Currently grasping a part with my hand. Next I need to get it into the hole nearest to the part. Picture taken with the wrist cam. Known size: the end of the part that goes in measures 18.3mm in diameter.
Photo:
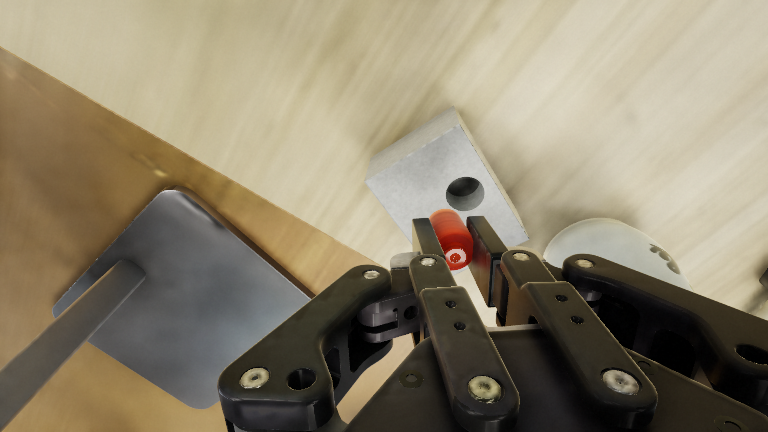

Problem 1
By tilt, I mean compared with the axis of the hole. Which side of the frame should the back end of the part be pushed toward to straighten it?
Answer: Left

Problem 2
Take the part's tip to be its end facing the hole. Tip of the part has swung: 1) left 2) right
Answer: 1

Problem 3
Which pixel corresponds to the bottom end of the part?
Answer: (443, 223)

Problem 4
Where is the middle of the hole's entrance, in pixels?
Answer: (465, 194)

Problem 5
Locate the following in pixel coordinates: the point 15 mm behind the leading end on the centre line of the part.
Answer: (449, 240)

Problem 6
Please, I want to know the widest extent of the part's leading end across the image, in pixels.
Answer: 35

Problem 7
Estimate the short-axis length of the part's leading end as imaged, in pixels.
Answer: 30

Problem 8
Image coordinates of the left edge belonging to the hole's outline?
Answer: (445, 197)

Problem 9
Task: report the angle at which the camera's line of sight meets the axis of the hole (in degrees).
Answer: 27

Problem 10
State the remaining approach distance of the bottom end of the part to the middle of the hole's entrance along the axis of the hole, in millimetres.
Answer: 23.8 mm

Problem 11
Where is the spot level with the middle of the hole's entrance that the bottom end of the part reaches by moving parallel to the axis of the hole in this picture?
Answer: (441, 199)
